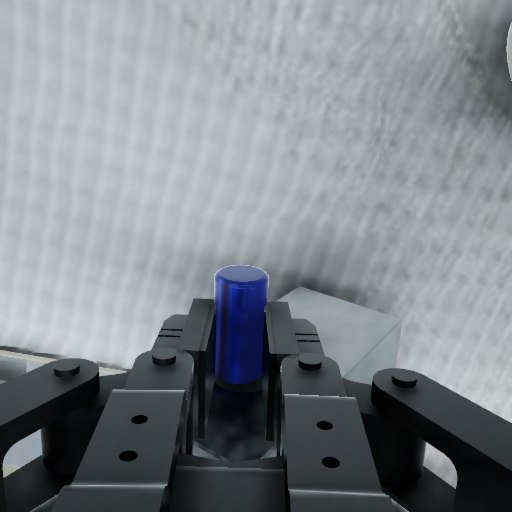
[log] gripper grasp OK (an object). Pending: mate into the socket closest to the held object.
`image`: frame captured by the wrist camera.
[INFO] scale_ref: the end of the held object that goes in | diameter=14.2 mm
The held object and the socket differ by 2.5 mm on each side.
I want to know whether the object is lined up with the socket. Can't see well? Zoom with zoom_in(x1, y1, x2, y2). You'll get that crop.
zoom_in(140, 220, 350, 430)
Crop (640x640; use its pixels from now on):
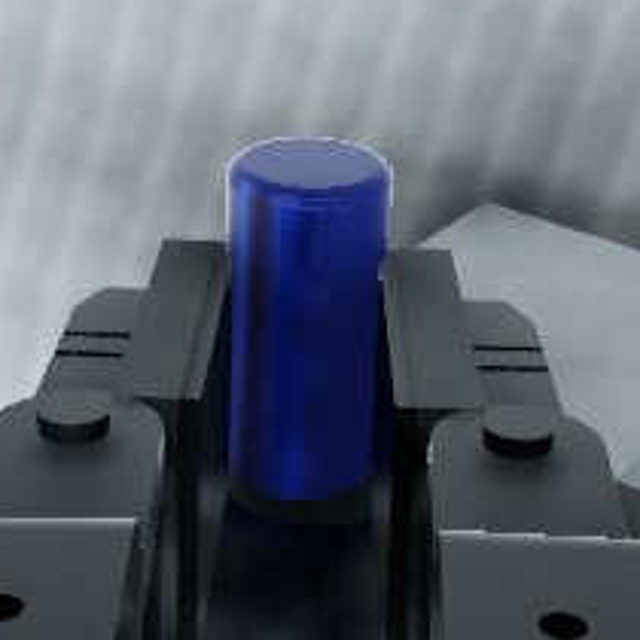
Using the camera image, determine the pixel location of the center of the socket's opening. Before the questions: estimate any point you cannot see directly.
(316,464)
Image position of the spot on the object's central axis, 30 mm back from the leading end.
(310,164)
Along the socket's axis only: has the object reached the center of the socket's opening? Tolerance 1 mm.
Yes
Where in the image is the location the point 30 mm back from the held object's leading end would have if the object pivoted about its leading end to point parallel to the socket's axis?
(309,169)
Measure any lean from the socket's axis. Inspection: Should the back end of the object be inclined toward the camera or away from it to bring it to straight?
The back end should be inclined 2° toward the camera.
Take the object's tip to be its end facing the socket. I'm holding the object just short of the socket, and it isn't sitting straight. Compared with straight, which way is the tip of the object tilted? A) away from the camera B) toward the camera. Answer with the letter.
B
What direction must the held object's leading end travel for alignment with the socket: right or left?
Right
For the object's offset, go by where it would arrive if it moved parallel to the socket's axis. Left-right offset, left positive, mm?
2 mm
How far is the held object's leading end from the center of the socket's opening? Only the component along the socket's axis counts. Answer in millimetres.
1 mm
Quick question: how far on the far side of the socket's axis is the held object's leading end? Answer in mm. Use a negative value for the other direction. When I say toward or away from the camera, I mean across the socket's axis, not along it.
0
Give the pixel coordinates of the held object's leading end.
(299,458)
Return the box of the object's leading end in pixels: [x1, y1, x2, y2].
[224, 420, 373, 500]
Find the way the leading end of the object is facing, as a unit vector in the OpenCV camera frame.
[-0.04, 0.94, 0.34]
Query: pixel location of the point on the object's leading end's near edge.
(297,500)
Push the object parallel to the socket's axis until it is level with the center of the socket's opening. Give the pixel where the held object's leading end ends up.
(299,466)
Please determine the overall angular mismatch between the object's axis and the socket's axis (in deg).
2 degrees
